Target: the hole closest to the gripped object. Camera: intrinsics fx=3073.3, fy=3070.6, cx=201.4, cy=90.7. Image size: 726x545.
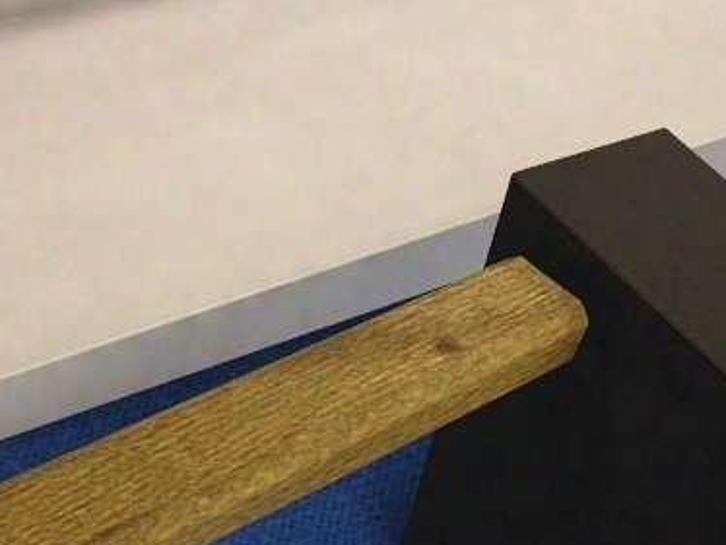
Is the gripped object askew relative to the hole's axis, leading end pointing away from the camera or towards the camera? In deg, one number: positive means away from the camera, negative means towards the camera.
8

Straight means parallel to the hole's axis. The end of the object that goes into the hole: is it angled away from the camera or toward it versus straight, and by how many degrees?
Away from the camera, 8°

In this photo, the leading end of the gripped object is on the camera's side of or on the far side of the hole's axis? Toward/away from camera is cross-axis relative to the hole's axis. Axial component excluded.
far side

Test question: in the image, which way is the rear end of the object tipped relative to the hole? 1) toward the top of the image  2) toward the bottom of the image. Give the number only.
2

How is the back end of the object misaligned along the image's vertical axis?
Tilted down
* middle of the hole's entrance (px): [577, 314]
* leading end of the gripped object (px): [542, 307]
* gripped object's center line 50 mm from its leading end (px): [306, 422]
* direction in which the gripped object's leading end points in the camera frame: [0.70, -0.26, 0.66]
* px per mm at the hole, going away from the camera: 4.3
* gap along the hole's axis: 4.0 mm
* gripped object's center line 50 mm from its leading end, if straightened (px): [265, 399]
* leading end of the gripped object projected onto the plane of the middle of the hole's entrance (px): [562, 300]
